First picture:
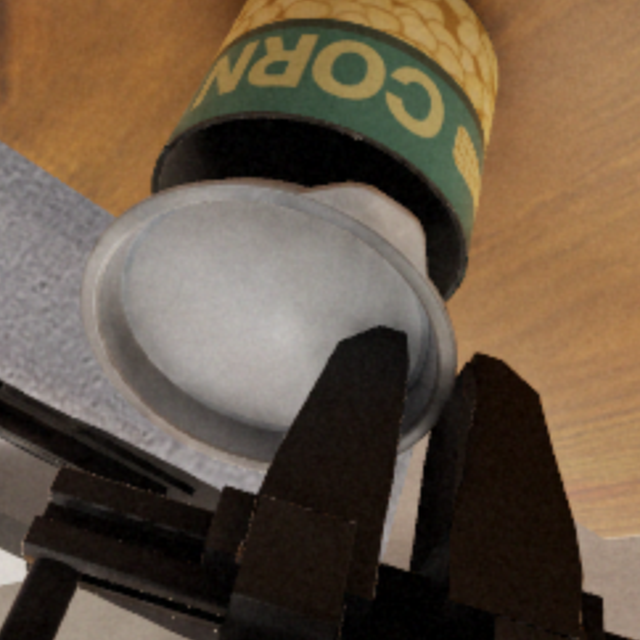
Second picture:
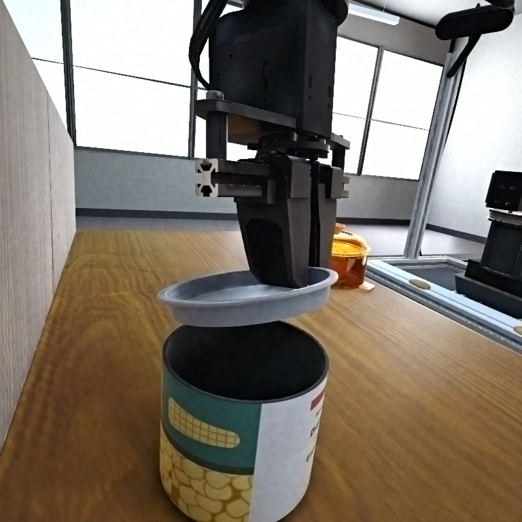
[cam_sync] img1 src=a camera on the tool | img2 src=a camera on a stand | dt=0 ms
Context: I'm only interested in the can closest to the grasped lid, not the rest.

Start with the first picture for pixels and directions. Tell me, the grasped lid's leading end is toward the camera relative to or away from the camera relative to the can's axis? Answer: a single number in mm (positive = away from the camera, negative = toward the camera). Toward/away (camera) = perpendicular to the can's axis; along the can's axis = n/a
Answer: -0.2
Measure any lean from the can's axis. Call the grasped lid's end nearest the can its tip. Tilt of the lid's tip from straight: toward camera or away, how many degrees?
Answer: Away, 15°
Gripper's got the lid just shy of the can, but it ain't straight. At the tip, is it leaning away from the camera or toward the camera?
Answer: Away
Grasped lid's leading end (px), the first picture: [273, 315]
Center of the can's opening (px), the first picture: [304, 234]
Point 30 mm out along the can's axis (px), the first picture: [257, 366]
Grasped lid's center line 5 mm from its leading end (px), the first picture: [266, 334]
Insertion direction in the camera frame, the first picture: [0.25, -0.70, 0.67]
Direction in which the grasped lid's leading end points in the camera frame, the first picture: [0.19, -0.50, 0.84]
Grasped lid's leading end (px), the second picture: [250, 302]
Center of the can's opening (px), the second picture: [247, 348]
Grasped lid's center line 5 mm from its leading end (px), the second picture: [249, 290]
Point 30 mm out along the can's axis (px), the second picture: [254, 277]
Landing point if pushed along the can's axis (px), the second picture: [246, 348]
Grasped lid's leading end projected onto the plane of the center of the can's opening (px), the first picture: [303, 233]
